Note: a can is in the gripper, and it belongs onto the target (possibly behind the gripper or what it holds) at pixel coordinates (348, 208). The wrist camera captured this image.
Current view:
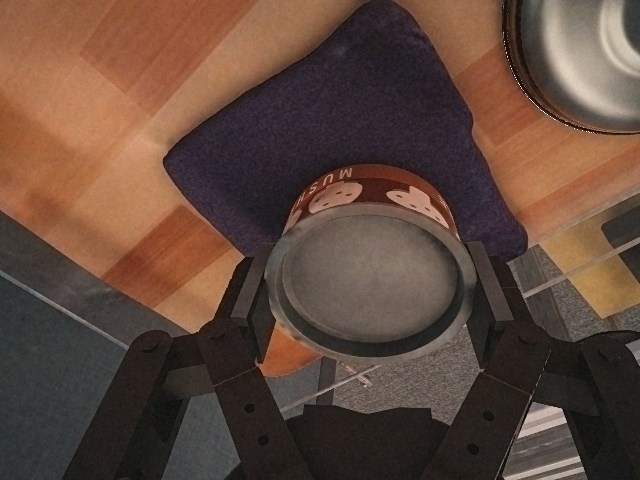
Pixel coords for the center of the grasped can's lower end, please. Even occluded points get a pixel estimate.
[369, 238]
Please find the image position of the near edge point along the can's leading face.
[373, 163]
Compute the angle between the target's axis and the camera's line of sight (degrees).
35°
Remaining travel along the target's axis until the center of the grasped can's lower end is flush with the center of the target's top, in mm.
5 mm
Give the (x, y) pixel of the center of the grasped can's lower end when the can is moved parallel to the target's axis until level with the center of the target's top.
[369, 229]
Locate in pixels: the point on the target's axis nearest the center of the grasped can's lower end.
[348, 217]
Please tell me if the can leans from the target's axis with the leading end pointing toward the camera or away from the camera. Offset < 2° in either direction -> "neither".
away
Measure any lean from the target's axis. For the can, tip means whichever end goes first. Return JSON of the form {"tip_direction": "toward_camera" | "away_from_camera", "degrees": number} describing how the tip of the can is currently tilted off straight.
{"tip_direction": "away_from_camera", "degrees": 4}
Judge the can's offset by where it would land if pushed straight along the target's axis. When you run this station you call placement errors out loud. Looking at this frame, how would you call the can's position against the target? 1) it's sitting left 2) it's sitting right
2
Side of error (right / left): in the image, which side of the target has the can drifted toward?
Right
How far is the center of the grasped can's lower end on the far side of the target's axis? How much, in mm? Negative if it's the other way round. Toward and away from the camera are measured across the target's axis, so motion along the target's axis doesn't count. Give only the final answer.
9
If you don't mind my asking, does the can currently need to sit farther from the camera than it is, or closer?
closer
